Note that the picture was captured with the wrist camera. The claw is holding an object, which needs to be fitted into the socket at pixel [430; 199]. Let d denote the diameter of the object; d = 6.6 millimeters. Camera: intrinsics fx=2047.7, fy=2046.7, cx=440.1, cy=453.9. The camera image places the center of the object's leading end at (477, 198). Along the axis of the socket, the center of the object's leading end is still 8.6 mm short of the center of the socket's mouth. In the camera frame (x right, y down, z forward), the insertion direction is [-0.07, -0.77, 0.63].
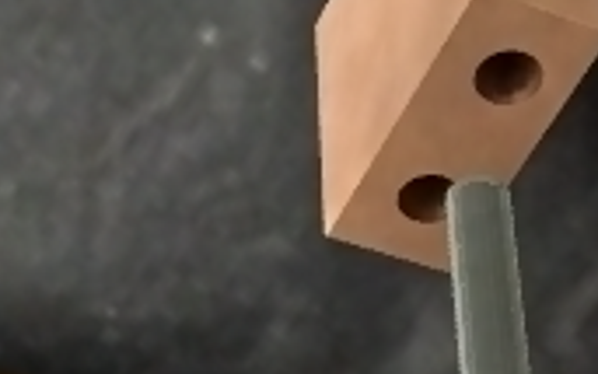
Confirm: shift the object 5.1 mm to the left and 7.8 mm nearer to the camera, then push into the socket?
Not yet. That move goes the wrong way. Move the object 5.1 mm to the left and 7.8 mm further from the camera. Then guide it straight in.
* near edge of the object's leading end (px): (475, 174)
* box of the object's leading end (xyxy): [446, 174, 509, 221]
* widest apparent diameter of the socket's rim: 66 px
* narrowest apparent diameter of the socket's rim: 48 px
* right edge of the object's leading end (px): (509, 195)
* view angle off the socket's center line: 43.9°
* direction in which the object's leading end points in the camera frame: [-0.06, -0.78, 0.63]
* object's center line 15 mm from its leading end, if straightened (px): (489, 303)
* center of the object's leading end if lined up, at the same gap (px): (435, 255)
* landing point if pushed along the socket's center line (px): (471, 141)
